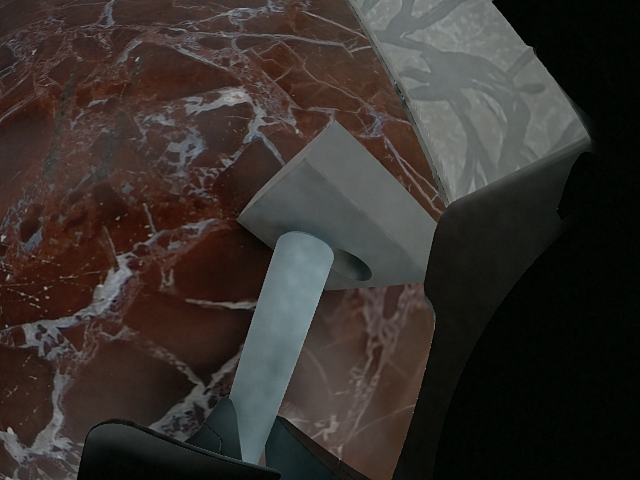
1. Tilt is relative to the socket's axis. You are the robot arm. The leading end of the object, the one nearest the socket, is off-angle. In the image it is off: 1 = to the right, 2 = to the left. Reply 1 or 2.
2
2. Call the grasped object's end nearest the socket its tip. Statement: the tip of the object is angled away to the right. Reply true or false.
false
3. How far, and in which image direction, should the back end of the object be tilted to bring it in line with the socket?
12° to the left
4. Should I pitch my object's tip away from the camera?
No.
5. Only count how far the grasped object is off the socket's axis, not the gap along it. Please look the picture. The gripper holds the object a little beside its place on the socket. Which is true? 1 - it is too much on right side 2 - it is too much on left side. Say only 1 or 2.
2
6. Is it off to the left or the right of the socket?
left
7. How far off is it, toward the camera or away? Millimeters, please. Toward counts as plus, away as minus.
+7 mm
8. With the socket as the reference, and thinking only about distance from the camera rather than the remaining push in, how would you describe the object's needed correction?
Further from the camera
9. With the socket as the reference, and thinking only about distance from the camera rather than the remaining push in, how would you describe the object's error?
Closer to the camera than the target
